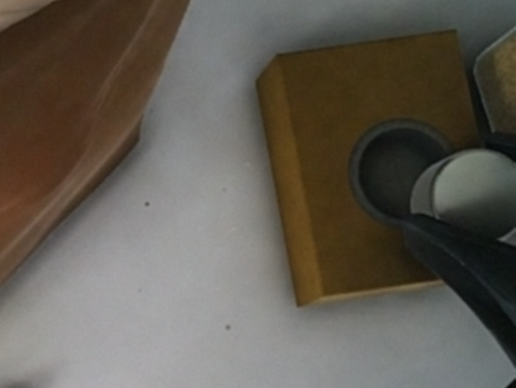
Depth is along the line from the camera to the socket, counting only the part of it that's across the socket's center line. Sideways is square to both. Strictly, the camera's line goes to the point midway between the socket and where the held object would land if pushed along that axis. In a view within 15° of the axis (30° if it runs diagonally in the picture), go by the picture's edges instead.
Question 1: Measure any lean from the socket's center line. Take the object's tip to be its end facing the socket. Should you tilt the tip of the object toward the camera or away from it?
toward
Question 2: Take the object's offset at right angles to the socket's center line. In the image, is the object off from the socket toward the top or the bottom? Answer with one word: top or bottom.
bottom
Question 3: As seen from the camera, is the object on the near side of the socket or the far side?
far
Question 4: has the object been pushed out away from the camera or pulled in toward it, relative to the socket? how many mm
pushed out away from the camera, 8.2 mm
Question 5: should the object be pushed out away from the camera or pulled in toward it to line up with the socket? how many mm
pulled in toward the camera, 8.2 mm
